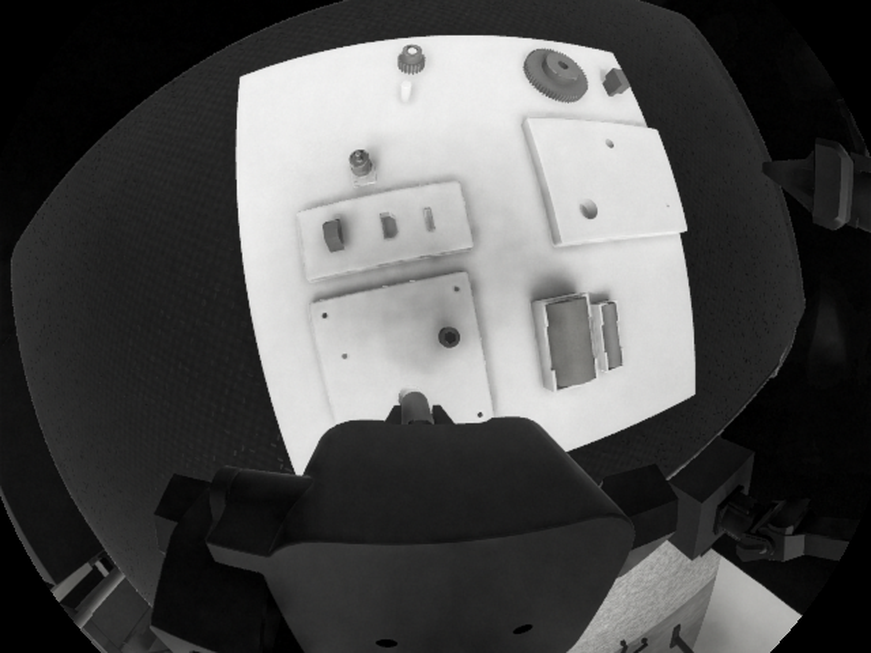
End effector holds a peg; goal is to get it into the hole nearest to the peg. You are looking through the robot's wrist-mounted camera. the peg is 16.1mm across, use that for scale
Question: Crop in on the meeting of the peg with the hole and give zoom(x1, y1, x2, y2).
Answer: zoom(360, 310, 500, 450)
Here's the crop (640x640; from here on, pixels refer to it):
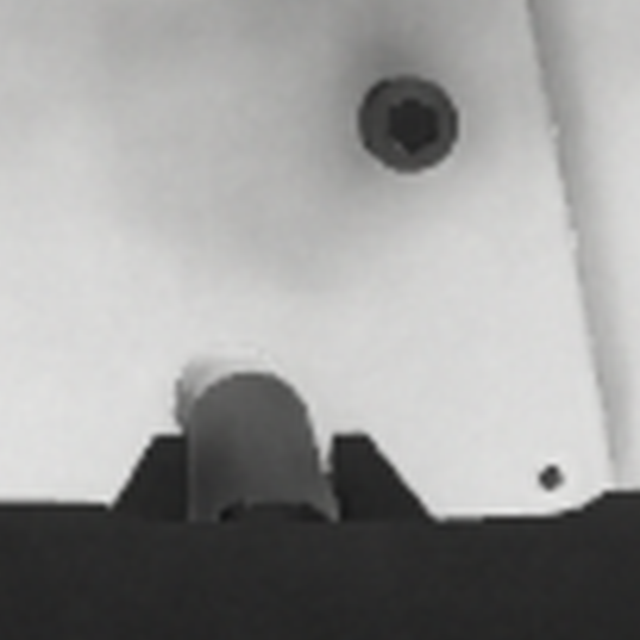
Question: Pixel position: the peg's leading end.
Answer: (249, 428)
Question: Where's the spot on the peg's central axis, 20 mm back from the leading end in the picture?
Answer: (257, 477)
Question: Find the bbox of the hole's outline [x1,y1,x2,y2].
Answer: [172, 346, 288, 456]
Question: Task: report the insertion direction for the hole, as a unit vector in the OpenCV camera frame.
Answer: [-0.10, -0.06, 0.99]
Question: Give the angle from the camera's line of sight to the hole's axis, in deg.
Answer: 16
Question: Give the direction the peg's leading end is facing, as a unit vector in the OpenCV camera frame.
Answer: [-0.10, -0.06, 0.99]
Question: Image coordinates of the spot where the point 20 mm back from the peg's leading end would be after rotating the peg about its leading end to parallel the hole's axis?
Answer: (256, 476)
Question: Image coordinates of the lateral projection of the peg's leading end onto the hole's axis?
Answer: (236, 452)
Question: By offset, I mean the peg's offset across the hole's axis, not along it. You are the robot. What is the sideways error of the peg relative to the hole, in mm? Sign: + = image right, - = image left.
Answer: +2.1 mm
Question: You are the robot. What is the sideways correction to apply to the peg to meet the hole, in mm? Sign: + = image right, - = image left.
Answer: -2.1 mm
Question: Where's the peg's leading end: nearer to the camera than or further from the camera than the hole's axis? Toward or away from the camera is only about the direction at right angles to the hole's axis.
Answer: Nearer
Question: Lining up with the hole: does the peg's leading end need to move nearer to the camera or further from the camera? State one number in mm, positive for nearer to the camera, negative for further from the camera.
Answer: -3.1
